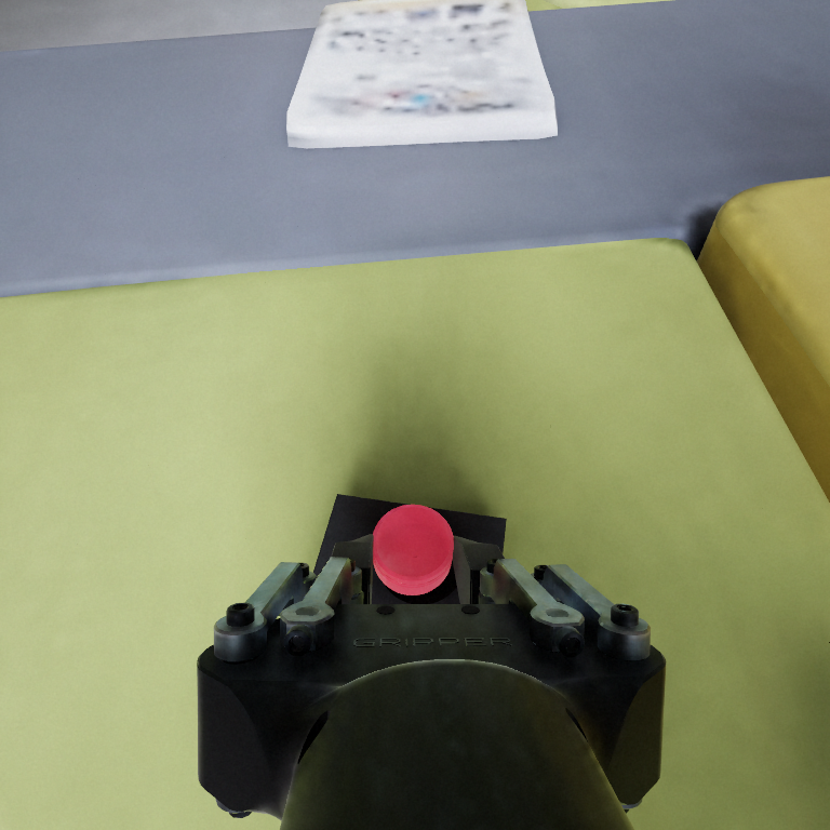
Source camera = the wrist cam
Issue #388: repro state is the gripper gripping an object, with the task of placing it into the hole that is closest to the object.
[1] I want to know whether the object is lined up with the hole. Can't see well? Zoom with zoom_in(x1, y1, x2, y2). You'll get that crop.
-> zoom_in(300, 440, 500, 640)
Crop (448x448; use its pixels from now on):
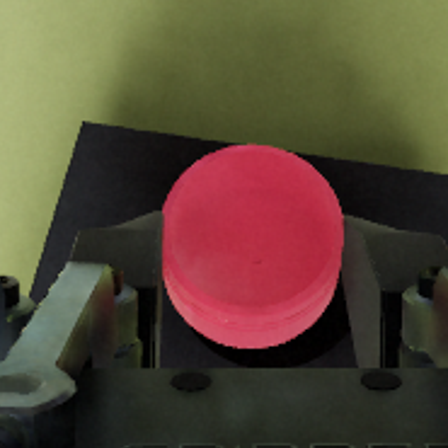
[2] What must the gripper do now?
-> Swing the object's top 3.8 degrees left, pivoting on its lower end. Move the object 3.6 mm right. Then guide it straight in.
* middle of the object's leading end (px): (250, 267)
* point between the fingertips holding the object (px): (250, 226)
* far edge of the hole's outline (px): (261, 188)
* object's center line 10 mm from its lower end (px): (251, 245)
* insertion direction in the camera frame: [0.05, 0.61, 0.79]
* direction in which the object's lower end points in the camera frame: [-0.02, 0.60, 0.80]
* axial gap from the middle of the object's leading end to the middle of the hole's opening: 2.2 mm
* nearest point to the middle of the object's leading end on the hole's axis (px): (270, 269)
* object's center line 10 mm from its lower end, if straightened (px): (247, 244)
